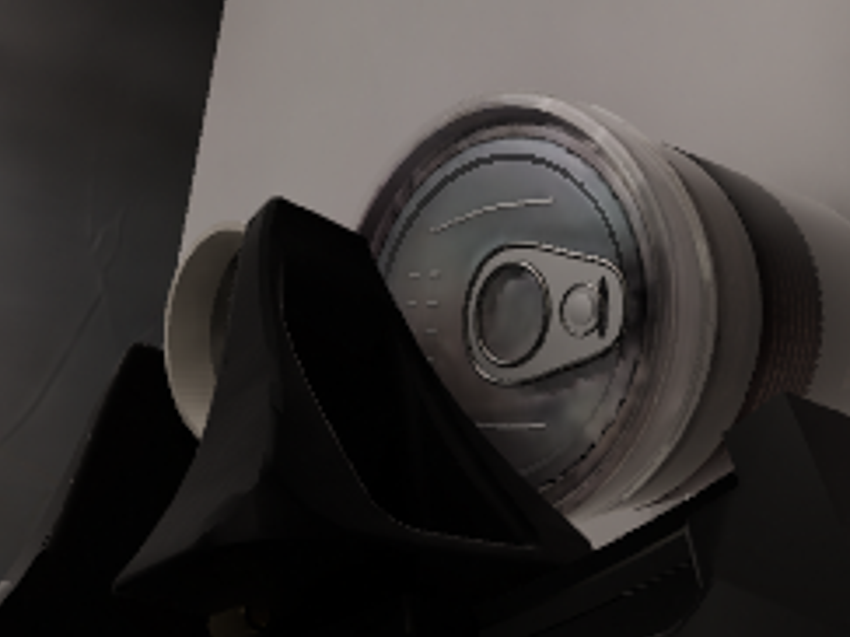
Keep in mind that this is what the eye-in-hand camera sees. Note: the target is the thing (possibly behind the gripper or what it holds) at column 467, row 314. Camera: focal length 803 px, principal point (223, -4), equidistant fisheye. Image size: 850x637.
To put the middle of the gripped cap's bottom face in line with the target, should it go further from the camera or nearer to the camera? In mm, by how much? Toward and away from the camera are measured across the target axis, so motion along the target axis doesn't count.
nearer, 32.0 mm

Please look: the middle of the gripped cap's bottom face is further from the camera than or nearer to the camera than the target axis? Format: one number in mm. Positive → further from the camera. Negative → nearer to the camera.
+32.0

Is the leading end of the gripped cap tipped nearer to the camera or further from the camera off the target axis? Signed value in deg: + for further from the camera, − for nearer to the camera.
+6

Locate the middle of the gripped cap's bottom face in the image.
(275, 336)

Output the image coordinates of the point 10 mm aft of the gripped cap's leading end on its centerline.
(229, 336)

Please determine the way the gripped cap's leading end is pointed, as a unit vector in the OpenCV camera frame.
[0.81, 0.25, 0.53]

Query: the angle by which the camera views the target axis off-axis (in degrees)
44°

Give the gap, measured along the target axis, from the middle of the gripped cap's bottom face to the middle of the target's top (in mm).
14.0 mm

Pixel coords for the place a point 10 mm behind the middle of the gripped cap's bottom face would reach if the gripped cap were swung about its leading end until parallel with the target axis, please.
(227, 330)

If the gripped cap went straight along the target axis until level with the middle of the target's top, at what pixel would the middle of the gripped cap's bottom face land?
(338, 343)
